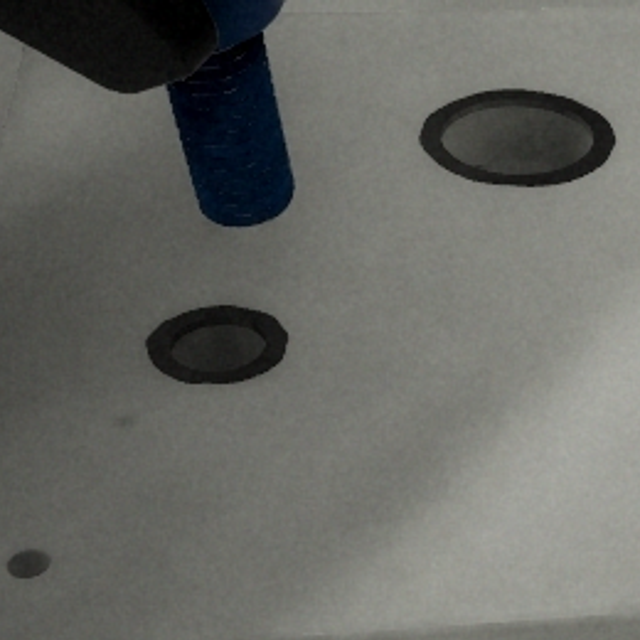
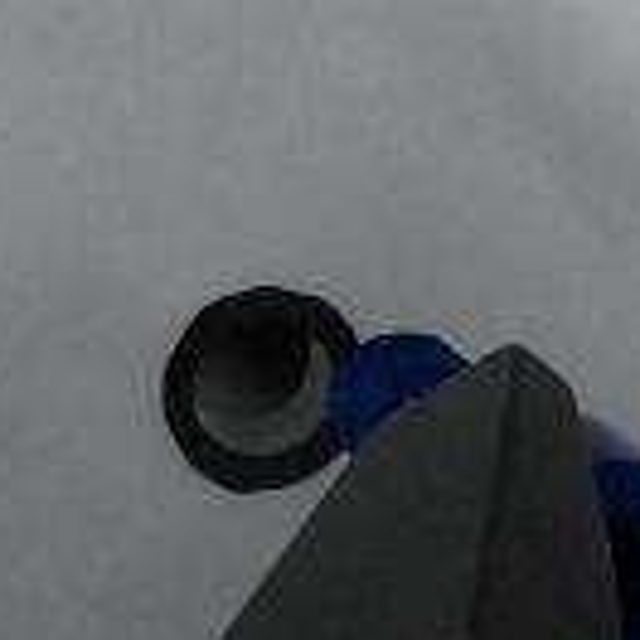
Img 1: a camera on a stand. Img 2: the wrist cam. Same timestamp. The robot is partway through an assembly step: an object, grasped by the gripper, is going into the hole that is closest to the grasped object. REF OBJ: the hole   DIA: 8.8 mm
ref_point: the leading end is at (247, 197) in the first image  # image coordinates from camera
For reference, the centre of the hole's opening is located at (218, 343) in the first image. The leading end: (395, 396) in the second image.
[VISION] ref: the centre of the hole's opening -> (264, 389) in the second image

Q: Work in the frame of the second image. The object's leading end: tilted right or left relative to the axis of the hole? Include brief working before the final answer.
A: Leading end at (395, 396)
10 mm back along its center line: (463, 456)
If it were straight, that would be at (428, 441)
The difference has a component of 35.7 px right
At about 18.29 px/mm, that's 35.7 / 18.29 = 2.0 mm
Its rear end leans asin(2.0 / 10) = 12° that way, so its leading end points left
Final answer: Left
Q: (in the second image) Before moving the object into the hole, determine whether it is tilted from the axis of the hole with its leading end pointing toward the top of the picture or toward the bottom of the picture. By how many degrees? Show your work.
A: Leading end at (395, 396)
10 mm back along its center line: (463, 456)
If it were straight, that would be at (428, 441)
The difference has a component of 18.7 px toward the bottom of the picture
At about 18.11 px/mm, that's 18.7 / 18.11 = 1.0 mm
Its rear end leans asin(1.0 / 10) = 6° that way, so its leading end points toward the top of the picture
Final answer: Up, 6°
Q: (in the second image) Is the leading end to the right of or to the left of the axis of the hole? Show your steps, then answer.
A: Leading end at (395, 396), hole at (264, 389)
Gap along the axis ≈ 18.2 mm
Pushed straight in, it lands at (341, 326)
Its miss has a component of 77.2 px right
Scale that way ≈ 16.13 px/mm
Offset = 77.2 / 16.13 = 4.8 mm
Final answer: Right
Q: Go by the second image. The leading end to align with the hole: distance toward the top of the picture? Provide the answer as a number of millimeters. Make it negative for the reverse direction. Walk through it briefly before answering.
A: Leading end at (395, 396), hole at (264, 389)
Gap along the axis ≈ 18.2 mm
Pushed straight in, it lands at (341, 326)
Its miss has a component of 60.1 px toward the top of the picture
Scale that way ≈ 15.92 px/mm
Offset = 60.1 / 15.92 = 3.8 mm
Final answer: -3.8
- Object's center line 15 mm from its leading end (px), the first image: (215, 59)
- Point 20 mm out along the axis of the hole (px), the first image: (195, 156)
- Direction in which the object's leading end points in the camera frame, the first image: [-0.01, 0.63, 0.78]
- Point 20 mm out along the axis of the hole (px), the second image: (316, 473)
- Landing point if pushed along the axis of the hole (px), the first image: (264, 368)
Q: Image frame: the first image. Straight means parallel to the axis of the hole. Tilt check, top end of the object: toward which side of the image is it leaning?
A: Left
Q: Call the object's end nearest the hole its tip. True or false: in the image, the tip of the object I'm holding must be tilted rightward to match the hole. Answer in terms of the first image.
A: False
